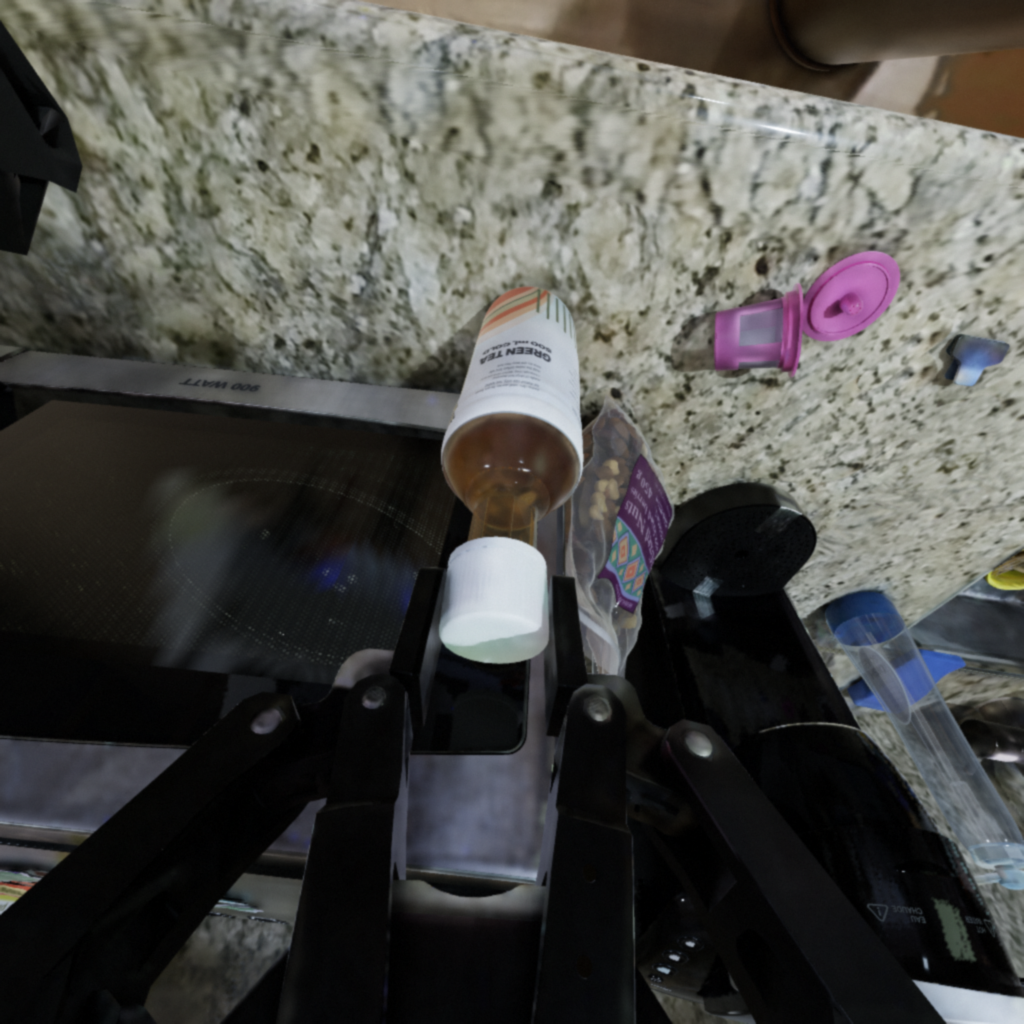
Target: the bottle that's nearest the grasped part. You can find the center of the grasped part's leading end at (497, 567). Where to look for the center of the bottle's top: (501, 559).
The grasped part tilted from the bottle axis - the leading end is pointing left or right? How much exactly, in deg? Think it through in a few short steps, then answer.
Leading end at (497, 567)
20 mm back along its center line: (491, 627)
If it were straight, that would be at (490, 623)
The difference has a component of 1.9 px right
At about 3.63 px/mm, that's 1.9 / 3.63 = 0.5 mm
Its tail end leans asin(0.5 / 20) = 1° that way, so its leading end points left
Answer: left, 1°

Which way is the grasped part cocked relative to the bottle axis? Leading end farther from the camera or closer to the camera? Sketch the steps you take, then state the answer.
Leading end at (497, 567)
20 mm back along its center line: (491, 627)
If it were straight, that would be at (490, 623)
The difference has a component of 3.3 px farther from the camera
At about 1.97 px/mm, that's 3.3 / 1.97 = 1.7 mm
Its tail end leans asin(1.7 / 20) = 5° that way, so its leading end points closer to the camera
Answer: closer

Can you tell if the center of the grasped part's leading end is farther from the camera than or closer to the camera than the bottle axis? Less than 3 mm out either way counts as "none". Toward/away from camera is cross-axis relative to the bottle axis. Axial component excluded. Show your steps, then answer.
Leading end at (497, 567), bottle at (501, 559)
Gap along the axis ≈ 16.4 mm
Pushed straight on, it lands at (502, 528)
Its miss has a component of 30.6 px closer to the camera
Scale that way ≈ 1.94 px/mm
Offset = 30.6 / 1.94 = 15.8 mm
Answer: closer

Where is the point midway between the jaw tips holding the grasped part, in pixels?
(496, 591)

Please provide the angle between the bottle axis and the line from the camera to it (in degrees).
50°

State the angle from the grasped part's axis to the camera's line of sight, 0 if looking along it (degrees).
56°
